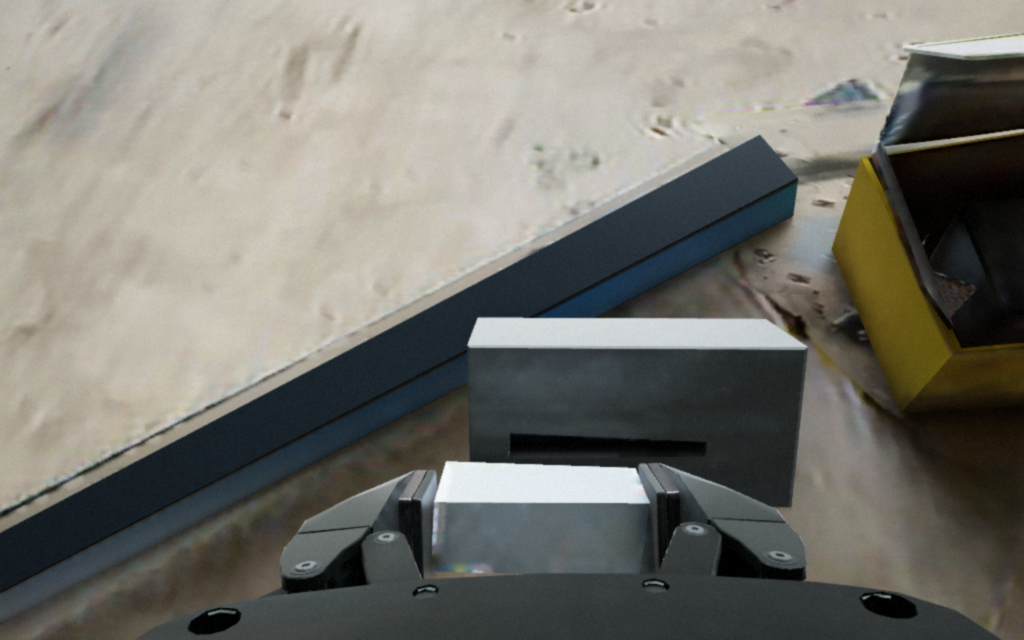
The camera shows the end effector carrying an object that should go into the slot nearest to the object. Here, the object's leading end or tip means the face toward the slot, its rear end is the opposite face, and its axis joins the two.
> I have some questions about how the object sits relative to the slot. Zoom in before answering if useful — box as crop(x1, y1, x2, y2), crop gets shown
crop(320, 30, 930, 640)
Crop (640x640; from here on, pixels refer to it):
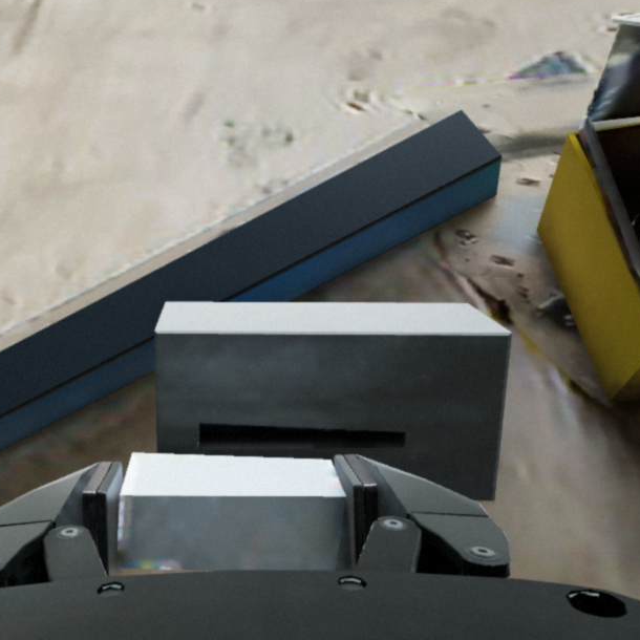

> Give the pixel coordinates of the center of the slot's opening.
(301, 435)

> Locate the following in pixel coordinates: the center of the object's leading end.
(230, 457)

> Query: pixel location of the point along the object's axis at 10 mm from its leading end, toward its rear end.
(230, 477)

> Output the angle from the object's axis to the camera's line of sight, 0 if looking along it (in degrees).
26°

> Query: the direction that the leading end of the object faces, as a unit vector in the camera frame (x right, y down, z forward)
[0.05, -0.23, 0.97]

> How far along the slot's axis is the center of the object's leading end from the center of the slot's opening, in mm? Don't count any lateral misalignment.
14.5 mm

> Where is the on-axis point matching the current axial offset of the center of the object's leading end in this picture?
(307, 460)

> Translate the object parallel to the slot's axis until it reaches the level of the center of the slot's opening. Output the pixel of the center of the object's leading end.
(230, 432)

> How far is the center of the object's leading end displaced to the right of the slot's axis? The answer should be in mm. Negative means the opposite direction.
-18.0

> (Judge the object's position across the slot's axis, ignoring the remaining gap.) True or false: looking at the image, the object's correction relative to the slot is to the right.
True

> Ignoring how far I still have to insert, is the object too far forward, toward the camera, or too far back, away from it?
It's too far forward.

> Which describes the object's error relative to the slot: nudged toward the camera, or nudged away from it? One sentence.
It's nudged toward the camera.

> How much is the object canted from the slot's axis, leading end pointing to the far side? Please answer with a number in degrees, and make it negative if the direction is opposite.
0
